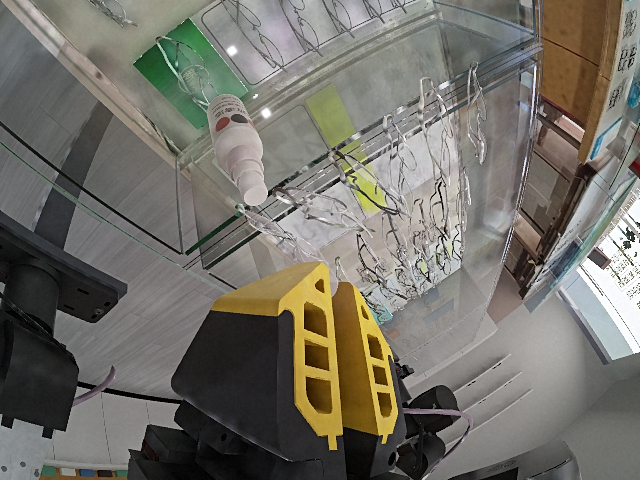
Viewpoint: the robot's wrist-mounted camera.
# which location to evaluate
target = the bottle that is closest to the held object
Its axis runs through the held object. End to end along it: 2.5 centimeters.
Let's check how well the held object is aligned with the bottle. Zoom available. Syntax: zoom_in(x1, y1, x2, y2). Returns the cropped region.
zoom_in(180, 150, 320, 290)
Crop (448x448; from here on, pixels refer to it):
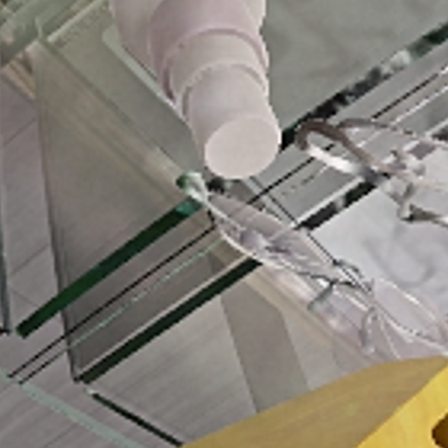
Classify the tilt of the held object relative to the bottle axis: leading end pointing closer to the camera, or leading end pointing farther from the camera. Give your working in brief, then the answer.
Leading end at [386, 335]
10 mm back along its center line: [410, 378]
If it were straight, that would be at [411, 389]
The difference has a component of 8.7 px closer to the camera
At about 4.03 px/mm, that's 8.7 / 4.03 = 2.2 mm
Its rear end leans asin(2.2 / 10) = 13° that way, so its leading end points farther from the camera
Answer: Farther
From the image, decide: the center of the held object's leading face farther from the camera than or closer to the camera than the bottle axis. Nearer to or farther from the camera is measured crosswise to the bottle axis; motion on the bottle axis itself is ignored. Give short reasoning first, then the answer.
Leading end at [386, 335], bottle at [242, 149]
Gap along the axis ≈ 29.6 mm
Pushed straight on, it lands at [325, 201]
Its miss has a component of 80.0 px farther from the camera
Scale that way ≈ 4.72 px/mm
Offset = 80.0 / 4.72 = 16.9 mm
Answer: Farther
